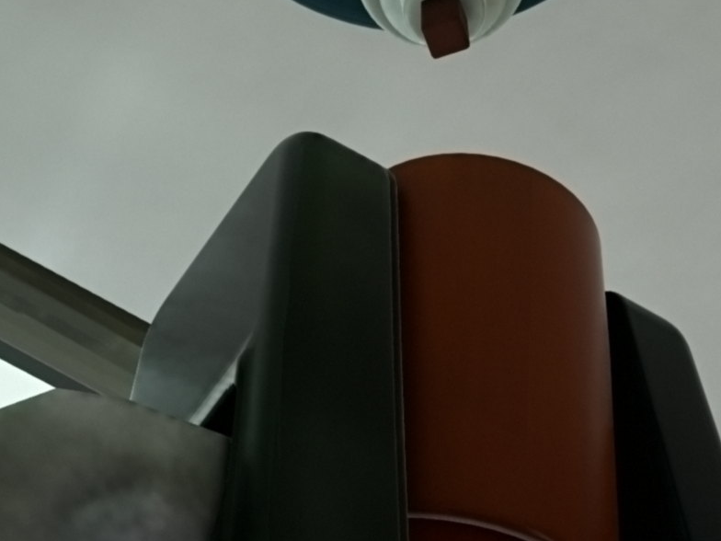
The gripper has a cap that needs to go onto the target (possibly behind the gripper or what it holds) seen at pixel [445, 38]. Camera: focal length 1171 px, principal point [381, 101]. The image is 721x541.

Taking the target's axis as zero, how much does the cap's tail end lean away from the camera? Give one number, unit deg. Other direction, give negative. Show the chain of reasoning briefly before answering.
If it were straight, the cap would be seen about 34° from end-on
It's seen about 48° from end-on
Its tail end leans 48 - 34 = 14° further from the camera, so its leading end points nearer to the camera
So: 14
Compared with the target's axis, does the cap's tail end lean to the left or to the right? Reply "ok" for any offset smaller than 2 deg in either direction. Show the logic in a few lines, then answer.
Leading end at [468, 244]
20 mm back along its center line: [444, 507]
If it were straight, that would be at [484, 449]
The difference has a component of 44.4 px to the left
At about 18.01 px/mm, that's 44.4 / 18.01 = 2.5 mm
Its tail end leans asin(2.5 / 20) = 7° that way, so its leading end points to the right
So: Left
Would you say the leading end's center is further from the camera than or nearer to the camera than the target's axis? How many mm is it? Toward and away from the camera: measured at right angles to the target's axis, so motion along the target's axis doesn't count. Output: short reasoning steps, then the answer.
Leading end at [468, 244], target at [445, 38]
Gap along the axis ≈ 26.8 mm
Pushed straight on, it lands at [456, 79]
Its miss has a component of 42.2 px further from the camera
Scale that way ≈ 10.2 px/mm
Offset = 42.2 / 10.2 = 4.1 mm
So: 4.1 mm further
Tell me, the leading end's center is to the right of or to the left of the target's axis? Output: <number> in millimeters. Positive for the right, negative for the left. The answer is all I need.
0.7
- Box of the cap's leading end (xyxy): [340, 149, 602, 327]
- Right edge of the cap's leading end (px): [602, 249]
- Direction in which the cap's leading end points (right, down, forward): [0.12, -0.65, 0.75]
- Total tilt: 16 deg
